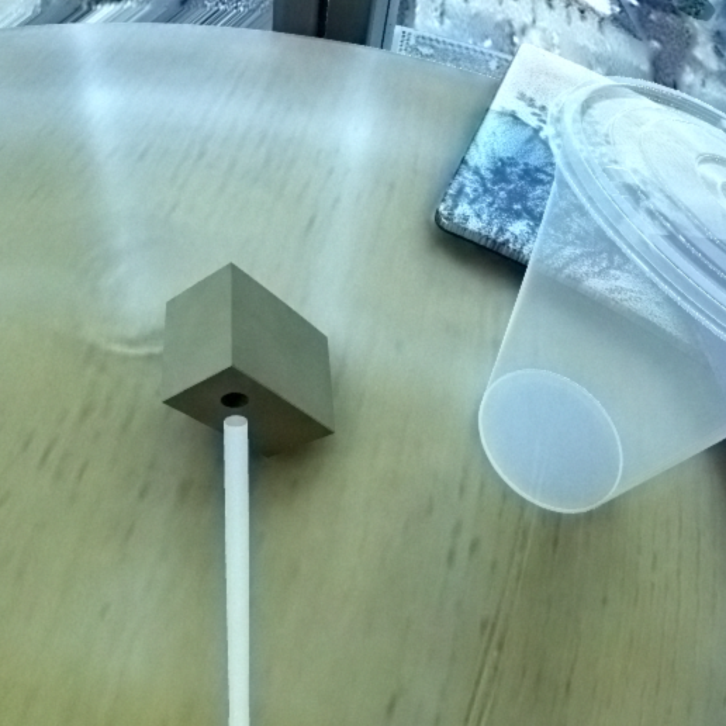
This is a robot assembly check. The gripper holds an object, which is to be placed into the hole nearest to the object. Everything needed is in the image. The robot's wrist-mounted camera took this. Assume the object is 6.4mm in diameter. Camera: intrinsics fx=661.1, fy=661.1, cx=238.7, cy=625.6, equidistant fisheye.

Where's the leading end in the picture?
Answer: (235, 421)
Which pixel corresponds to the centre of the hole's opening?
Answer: (234, 400)
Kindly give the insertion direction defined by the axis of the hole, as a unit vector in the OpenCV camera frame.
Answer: [-0.01, -0.98, 0.22]
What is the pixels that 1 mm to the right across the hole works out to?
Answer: 3.6
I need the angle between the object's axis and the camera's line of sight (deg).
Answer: 59.5
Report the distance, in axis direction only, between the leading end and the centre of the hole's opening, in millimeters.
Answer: 5
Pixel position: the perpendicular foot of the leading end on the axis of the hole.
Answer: (234, 415)
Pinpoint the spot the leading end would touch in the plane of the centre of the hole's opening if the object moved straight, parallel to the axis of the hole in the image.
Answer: (235, 406)
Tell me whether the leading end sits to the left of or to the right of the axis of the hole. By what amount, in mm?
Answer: 0 mm
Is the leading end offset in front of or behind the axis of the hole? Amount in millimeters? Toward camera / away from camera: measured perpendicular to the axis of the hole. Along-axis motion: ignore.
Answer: 3 mm behind
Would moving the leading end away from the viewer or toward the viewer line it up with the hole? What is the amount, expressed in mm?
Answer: 3 mm toward
